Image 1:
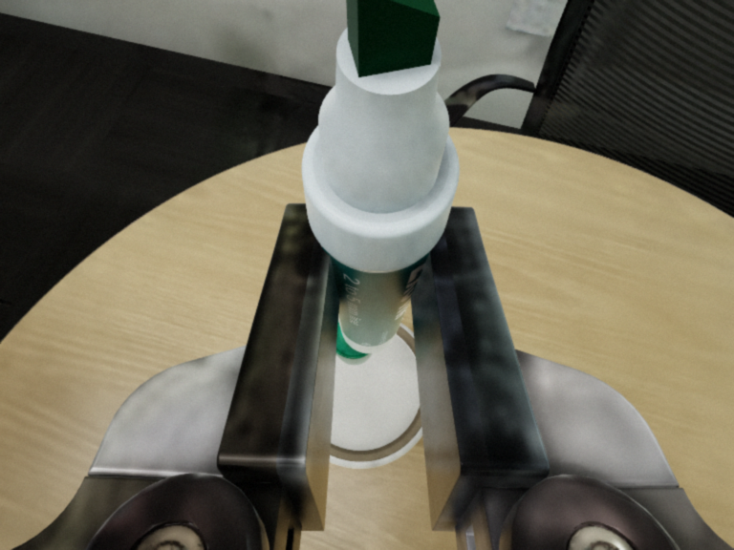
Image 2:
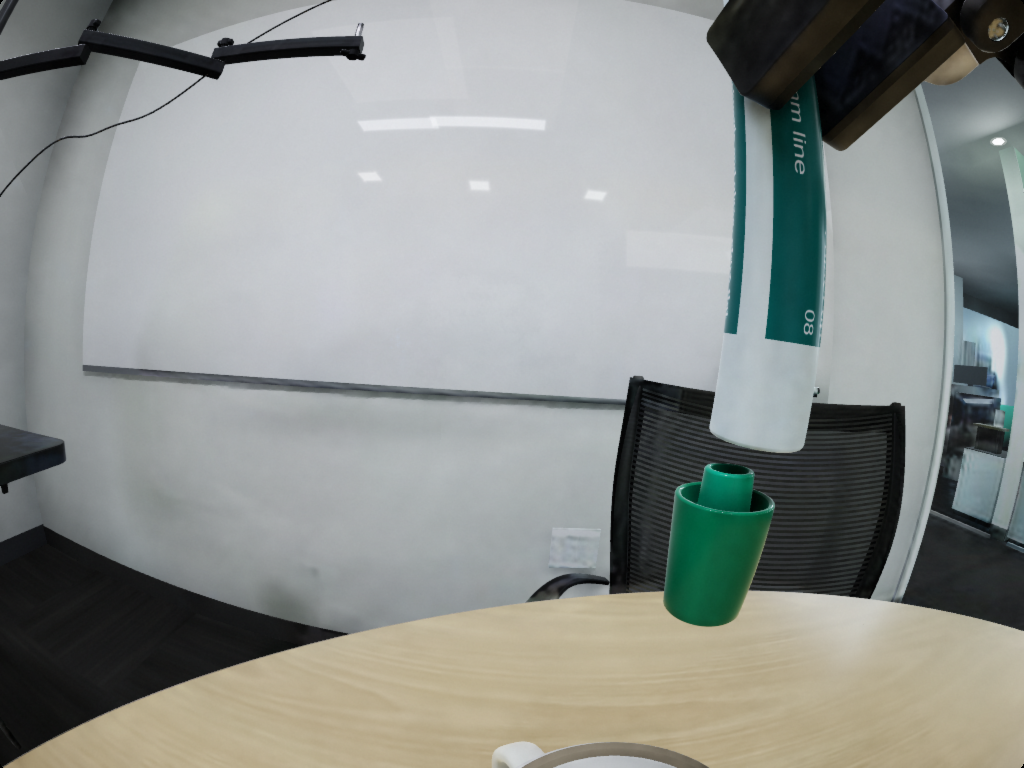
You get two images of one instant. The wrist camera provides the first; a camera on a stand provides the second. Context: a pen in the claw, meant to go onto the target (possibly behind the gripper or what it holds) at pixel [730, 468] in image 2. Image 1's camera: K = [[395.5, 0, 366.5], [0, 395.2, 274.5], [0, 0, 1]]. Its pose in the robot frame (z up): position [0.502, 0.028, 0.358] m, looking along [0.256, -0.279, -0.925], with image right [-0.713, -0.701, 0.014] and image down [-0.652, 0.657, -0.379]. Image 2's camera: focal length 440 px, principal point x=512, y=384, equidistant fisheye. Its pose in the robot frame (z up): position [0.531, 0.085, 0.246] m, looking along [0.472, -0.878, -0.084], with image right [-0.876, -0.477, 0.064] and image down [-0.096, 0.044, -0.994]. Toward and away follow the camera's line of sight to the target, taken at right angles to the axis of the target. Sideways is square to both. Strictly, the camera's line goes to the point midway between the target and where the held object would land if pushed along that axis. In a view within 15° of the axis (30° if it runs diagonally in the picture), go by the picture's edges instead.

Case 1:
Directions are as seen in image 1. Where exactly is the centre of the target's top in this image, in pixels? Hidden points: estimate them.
x=352, y=328
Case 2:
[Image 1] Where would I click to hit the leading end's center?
x=368, y=325
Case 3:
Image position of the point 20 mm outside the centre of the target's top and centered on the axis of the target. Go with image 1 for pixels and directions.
x=351, y=310
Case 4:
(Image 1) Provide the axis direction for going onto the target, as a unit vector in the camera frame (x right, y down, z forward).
[-0.01, 0.38, 0.93]
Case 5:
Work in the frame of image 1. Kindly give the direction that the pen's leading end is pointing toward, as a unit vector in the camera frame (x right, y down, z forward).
[-0.01, 0.30, 0.95]
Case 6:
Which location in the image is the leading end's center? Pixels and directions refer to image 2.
x=756, y=438
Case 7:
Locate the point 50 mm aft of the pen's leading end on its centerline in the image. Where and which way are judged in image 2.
x=779, y=164
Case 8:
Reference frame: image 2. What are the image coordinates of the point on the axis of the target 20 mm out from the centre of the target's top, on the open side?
x=743, y=354
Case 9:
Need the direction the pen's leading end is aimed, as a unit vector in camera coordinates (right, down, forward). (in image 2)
[-0.08, 0.98, 0.17]
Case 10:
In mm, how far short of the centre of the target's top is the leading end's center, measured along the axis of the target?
5.3 mm
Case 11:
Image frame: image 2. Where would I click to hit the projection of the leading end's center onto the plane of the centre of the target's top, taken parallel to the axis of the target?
x=751, y=467
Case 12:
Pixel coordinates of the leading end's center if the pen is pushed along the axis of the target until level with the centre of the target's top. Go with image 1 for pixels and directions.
x=368, y=329
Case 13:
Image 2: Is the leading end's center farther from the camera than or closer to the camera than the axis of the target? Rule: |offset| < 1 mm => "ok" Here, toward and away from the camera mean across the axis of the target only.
Farther
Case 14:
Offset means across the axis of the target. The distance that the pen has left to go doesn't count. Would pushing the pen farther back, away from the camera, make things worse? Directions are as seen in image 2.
Yes
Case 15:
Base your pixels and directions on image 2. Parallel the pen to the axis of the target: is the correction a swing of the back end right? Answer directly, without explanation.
No
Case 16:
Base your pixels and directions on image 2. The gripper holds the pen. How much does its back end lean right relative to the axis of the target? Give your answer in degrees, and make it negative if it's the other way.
3
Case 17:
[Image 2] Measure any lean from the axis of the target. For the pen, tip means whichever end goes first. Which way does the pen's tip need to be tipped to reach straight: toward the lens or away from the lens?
Toward the lens, by 4°.
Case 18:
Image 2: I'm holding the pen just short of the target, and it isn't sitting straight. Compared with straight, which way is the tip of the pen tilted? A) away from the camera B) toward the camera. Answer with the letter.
A
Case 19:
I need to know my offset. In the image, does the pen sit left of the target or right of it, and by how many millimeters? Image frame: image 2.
Right of it, 4.0 mm
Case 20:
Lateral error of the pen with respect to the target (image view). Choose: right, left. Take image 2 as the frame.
Right
